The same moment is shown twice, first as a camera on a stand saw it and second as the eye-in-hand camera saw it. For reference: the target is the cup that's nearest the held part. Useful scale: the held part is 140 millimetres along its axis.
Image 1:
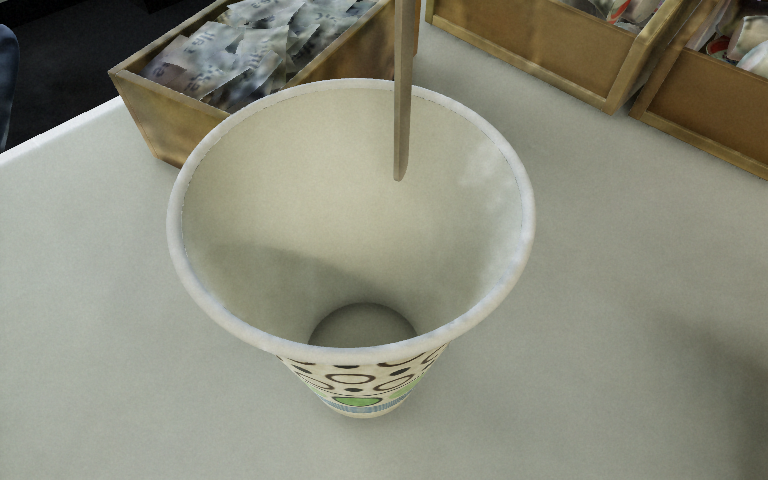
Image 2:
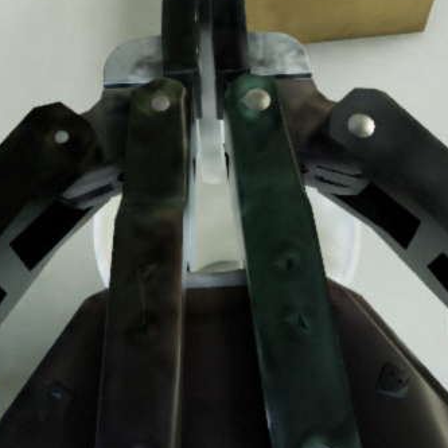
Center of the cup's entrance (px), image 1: [353, 185]
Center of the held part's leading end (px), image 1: [400, 177]
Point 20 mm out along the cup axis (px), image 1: [349, 119]
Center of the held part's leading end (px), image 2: [212, 182]
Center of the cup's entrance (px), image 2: [226, 215]
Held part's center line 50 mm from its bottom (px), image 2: [208, 104]
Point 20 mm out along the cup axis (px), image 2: [225, 187]
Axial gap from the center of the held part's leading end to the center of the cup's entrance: 2.7 mm
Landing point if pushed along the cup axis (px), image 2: [212, 185]
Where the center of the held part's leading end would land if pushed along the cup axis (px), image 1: [400, 185]
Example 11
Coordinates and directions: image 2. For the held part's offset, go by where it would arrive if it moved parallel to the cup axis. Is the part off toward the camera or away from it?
away
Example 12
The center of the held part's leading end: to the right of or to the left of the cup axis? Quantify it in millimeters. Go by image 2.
Left, 4.0 mm
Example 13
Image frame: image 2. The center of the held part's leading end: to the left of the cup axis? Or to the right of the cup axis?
Left
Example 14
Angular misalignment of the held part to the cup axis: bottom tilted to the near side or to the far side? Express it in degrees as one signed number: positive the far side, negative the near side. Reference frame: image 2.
1
